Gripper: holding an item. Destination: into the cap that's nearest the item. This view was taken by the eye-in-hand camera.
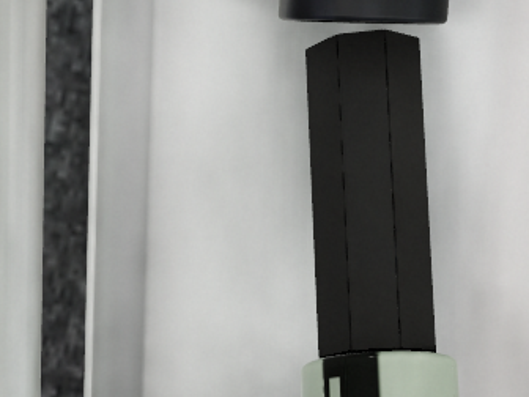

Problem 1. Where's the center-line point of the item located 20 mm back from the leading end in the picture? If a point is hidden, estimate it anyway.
(370, 219)
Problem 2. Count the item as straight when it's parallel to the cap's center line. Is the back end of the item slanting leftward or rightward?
It slants rightward.
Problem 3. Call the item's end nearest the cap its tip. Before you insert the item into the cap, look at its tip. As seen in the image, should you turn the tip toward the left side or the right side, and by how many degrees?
The right side, 7 degrees
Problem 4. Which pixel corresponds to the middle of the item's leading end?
(362, 51)
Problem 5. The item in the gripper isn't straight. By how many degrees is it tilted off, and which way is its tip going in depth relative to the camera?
21°, tip away from the camera
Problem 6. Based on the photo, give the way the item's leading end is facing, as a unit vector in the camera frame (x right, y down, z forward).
[-0.02, -0.99, 0.13]
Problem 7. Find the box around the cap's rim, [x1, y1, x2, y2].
[294, 20, 430, 24]
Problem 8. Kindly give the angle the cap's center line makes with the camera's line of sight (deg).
89
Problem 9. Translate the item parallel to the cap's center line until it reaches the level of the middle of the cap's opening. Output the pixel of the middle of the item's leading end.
(364, 22)
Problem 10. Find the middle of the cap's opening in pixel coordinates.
(361, 22)
